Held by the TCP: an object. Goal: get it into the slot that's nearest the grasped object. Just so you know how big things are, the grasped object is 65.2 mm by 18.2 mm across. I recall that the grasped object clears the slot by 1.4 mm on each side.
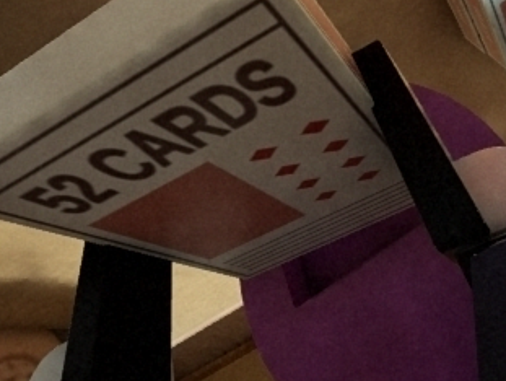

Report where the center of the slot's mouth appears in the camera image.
[360, 223]
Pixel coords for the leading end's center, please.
[328, 208]
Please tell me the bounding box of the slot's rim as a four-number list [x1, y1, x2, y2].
[275, 140, 464, 309]
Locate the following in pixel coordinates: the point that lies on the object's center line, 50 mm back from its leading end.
[233, 148]
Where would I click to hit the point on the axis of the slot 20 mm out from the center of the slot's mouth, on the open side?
[332, 210]
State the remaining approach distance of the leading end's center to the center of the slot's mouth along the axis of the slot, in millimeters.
23.1 mm
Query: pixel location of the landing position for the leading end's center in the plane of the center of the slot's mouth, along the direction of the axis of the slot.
[360, 223]
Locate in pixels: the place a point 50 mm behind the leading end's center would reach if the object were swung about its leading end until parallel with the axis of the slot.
[220, 157]
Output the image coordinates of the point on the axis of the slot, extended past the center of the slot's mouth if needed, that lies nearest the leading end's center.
[328, 207]
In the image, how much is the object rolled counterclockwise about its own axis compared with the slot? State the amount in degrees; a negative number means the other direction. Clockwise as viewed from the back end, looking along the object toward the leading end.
-8
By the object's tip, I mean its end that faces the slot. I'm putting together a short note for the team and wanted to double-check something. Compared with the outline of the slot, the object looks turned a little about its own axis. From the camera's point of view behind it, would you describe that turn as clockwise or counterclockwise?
Clockwise
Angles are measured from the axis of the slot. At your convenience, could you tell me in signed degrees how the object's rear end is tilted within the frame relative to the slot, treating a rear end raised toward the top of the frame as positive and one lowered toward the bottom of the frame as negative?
+3°
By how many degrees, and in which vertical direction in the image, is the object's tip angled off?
3° down
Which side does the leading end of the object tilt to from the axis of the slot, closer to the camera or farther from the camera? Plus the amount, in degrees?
Farther, 3°
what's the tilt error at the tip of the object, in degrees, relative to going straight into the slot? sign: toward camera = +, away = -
-3°
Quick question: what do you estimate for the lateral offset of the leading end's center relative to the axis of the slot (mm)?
0.3 mm
